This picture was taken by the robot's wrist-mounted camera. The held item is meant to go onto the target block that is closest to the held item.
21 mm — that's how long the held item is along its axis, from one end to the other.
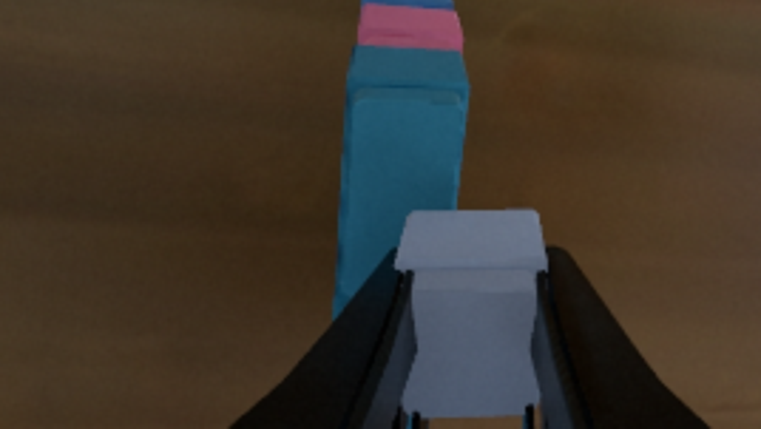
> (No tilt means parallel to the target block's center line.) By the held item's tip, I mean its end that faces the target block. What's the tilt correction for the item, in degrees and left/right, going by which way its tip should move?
6.4° left

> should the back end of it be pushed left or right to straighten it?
right

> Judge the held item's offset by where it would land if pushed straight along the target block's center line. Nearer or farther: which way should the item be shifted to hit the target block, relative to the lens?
Nearer

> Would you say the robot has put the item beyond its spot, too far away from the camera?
Yes

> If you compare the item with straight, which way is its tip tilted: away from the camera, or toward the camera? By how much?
Away from the camera, 11.1 degrees

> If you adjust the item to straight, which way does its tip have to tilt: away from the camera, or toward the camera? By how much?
Toward the camera, 11.1 degrees

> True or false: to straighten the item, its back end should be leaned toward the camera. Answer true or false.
false

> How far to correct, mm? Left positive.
10.4 mm

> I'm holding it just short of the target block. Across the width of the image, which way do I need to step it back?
To the left.

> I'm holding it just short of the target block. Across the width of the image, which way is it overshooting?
To the right.

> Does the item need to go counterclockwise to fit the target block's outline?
No

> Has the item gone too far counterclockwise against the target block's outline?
Yes

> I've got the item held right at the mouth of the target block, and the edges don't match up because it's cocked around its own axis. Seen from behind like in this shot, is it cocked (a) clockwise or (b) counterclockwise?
b
